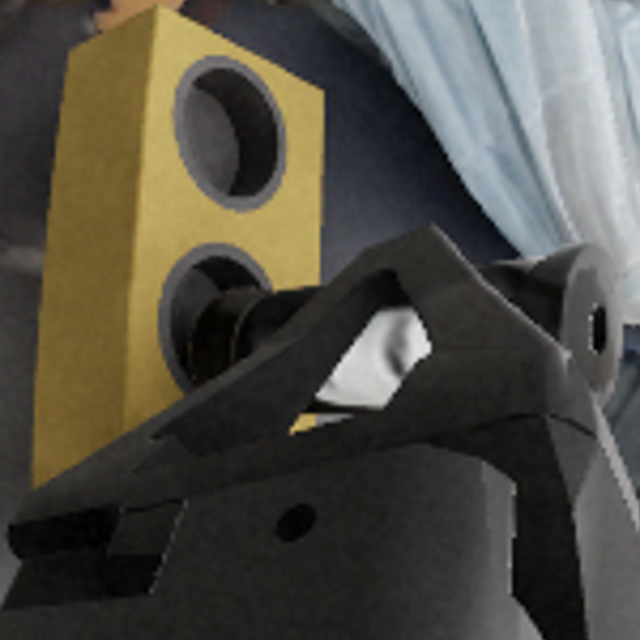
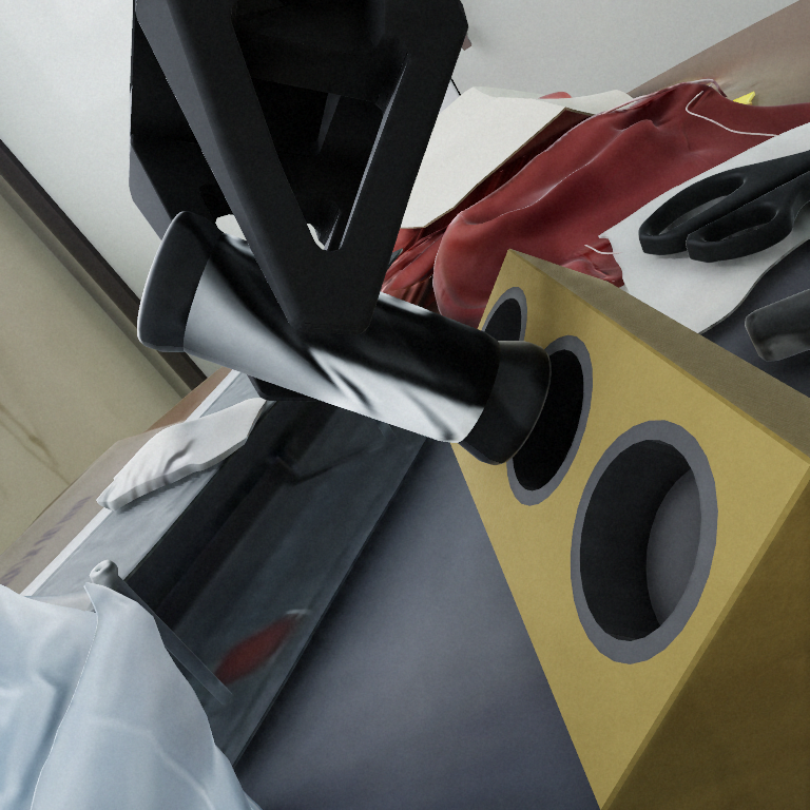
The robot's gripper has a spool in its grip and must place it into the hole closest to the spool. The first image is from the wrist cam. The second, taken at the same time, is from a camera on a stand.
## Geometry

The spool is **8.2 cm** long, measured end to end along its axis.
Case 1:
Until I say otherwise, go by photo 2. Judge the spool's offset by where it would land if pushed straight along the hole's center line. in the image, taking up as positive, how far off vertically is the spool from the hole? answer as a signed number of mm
+1 mm

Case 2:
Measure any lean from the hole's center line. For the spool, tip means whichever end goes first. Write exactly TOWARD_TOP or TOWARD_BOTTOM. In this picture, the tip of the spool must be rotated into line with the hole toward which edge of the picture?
TOWARD_TOP

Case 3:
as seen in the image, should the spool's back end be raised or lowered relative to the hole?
it should be lowered.

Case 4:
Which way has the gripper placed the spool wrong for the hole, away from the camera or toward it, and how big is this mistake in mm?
Away from the camera, 6 mm.
